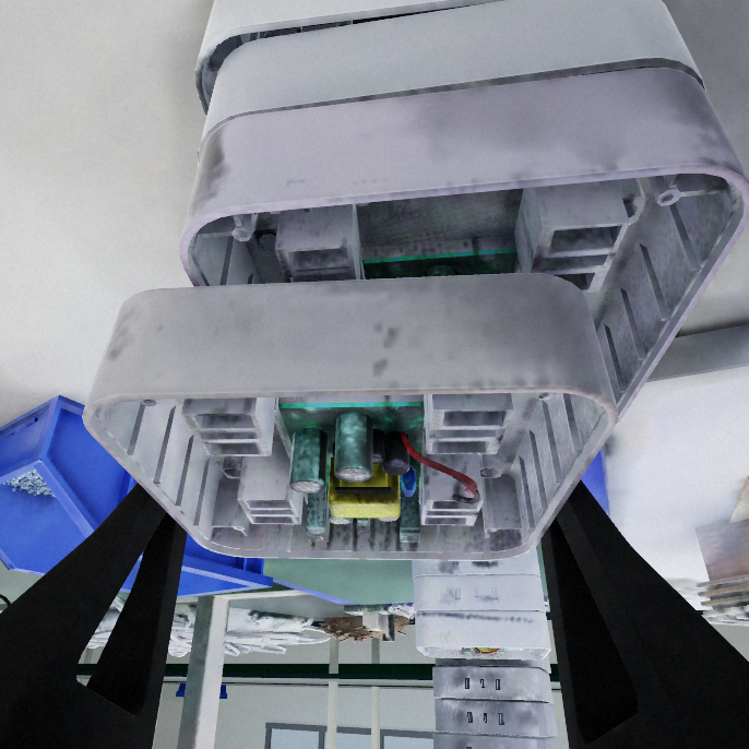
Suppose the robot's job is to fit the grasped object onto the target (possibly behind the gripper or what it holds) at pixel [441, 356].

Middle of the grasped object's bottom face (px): (354, 409)
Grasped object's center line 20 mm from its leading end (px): (352, 484)
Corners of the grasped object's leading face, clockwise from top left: (92, 288), (606, 266), (515, 483), (222, 483)
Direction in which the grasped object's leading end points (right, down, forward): [0.04, -0.85, 0.53]
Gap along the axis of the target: 3 mm
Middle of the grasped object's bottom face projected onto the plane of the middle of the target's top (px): (354, 398)
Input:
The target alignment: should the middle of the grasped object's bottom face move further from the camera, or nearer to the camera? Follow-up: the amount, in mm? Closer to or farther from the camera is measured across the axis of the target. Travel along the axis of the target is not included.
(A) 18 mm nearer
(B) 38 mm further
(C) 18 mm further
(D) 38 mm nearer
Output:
A
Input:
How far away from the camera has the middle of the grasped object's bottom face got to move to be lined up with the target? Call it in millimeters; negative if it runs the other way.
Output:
-18
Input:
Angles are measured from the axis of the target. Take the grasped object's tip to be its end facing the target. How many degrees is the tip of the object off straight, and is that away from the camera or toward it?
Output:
3°, away from the camera
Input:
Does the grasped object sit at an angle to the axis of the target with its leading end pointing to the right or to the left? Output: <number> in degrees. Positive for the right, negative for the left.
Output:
0
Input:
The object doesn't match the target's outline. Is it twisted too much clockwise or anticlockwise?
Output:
clockwise
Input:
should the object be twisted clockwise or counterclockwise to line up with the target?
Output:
counterclockwise
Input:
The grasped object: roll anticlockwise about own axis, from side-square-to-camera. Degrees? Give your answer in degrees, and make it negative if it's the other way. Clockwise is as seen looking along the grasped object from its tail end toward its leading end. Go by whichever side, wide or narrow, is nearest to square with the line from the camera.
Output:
5
